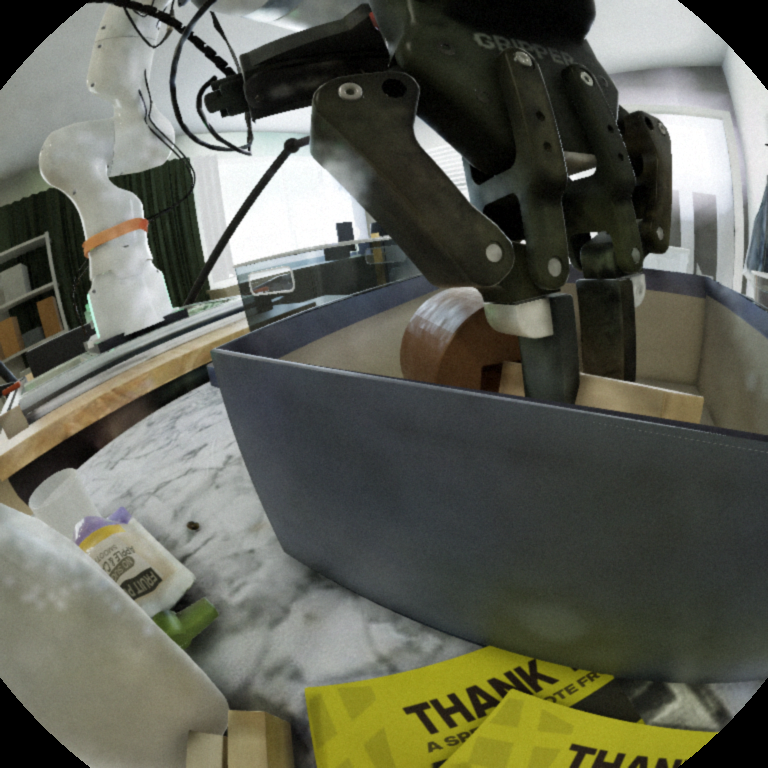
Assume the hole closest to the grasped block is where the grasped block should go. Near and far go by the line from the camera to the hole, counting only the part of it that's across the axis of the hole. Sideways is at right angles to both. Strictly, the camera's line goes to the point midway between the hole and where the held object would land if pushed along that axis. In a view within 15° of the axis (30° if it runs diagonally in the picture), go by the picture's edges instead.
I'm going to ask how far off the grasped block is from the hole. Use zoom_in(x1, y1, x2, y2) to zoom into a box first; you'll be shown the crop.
zoom_in(380, 250, 710, 580)
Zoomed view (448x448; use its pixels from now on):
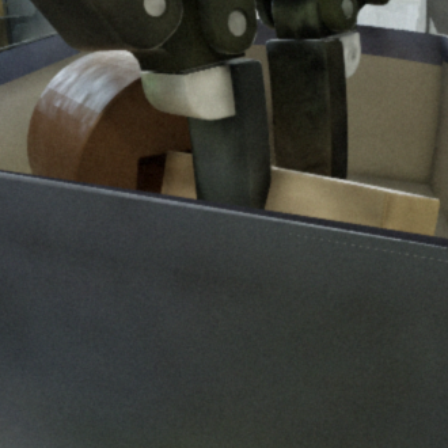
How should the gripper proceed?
Tilt the grasped block's tail end 10° toward the bottom of the picture and 10° further from the camera, pivoting on its leading end. Turn it 13° anticlockwise, as seen from its tail end. Move the grasped block 0.35 cm toward the bottom of the picture and 0.41 cm nearer to the camera. Then push it straight in.
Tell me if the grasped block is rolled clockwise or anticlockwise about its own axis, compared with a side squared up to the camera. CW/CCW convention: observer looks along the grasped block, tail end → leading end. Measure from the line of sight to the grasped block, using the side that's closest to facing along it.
anticlockwise
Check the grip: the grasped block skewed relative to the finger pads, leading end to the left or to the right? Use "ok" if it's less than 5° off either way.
ok
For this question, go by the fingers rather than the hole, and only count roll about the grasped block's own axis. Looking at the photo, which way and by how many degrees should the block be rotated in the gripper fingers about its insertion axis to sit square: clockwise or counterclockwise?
counterclockwise, 22°
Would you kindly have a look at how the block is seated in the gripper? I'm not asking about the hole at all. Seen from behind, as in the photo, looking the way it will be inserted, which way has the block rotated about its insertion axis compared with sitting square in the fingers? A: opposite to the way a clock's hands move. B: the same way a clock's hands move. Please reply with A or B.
B
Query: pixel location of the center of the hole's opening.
(172, 175)
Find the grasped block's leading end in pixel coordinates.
(196, 178)
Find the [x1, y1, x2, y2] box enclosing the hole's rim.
[135, 146, 206, 206]
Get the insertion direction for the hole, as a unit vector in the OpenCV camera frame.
[-0.26, -0.36, 0.89]
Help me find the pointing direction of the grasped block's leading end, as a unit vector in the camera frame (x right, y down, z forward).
[-0.19, -0.15, 0.97]
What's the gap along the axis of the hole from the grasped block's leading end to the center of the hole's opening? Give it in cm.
0.58 cm
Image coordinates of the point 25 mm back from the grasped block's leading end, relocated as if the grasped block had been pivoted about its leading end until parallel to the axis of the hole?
(248, 210)
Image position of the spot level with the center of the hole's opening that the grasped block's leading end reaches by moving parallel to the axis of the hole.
(185, 171)
